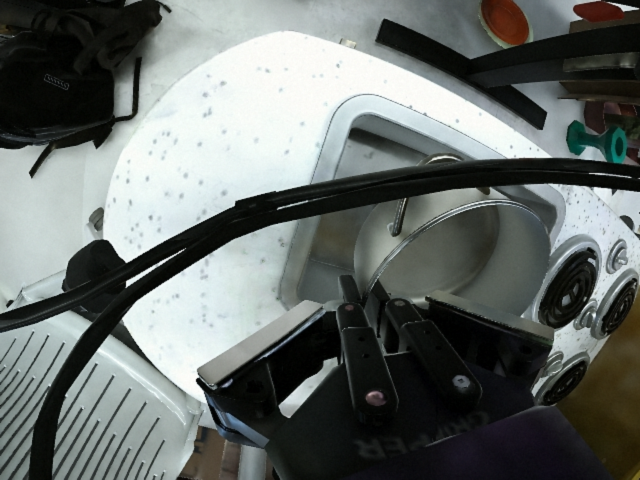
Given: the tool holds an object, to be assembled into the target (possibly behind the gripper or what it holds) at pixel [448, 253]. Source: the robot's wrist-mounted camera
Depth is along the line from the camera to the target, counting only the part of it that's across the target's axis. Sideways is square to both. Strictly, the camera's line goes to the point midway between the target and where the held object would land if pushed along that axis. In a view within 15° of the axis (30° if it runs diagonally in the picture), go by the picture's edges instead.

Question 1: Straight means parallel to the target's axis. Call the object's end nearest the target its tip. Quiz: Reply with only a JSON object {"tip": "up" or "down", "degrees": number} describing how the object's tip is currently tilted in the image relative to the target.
{"tip": "up", "degrees": 7}

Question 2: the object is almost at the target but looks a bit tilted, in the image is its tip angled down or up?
its tip is angled up.

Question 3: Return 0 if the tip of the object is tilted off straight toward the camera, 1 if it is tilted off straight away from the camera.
0

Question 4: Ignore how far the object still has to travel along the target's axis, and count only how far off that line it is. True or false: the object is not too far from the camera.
True

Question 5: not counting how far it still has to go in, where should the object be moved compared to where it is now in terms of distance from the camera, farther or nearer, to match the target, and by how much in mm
farther, 32 mm
